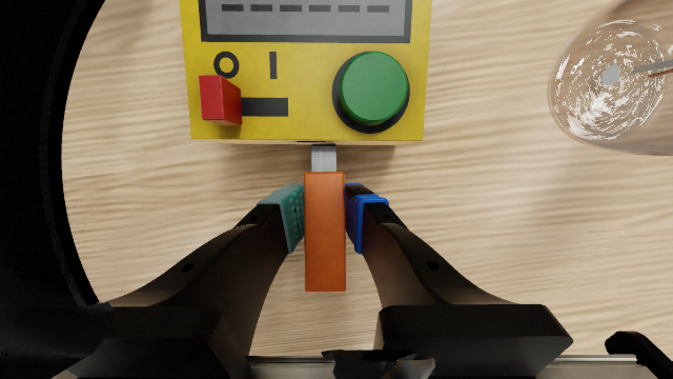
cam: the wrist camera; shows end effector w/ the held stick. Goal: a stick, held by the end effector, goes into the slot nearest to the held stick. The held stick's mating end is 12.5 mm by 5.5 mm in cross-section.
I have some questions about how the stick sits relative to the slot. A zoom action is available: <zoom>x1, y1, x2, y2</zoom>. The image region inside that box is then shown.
<zoom>260, 130, 370, 240</zoom>
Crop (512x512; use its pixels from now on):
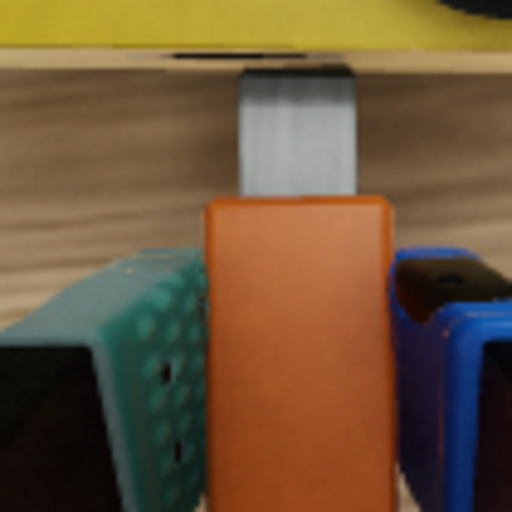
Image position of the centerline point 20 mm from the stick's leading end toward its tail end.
(300,254)
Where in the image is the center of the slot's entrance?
(235,56)
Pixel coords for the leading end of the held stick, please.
(298,69)
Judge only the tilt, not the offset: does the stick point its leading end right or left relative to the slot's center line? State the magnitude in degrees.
0 degrees
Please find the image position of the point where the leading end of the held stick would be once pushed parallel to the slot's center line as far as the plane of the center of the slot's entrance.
(298,56)
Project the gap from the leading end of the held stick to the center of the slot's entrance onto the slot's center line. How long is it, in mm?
1 mm
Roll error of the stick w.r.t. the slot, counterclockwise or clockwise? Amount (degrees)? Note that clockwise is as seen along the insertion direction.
Counterclockwise, 1 degree
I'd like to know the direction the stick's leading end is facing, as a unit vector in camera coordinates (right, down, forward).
[-0.01, -1.00, 0.02]
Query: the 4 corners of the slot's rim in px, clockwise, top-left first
(162,54), (300,55), (303,59), (174,58)
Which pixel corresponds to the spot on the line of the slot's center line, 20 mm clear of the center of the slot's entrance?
(237,237)
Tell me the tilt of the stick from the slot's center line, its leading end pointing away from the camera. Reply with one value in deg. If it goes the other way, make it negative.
10
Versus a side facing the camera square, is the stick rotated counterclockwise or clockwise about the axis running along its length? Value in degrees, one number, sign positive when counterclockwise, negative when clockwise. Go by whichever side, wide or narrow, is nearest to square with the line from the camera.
4
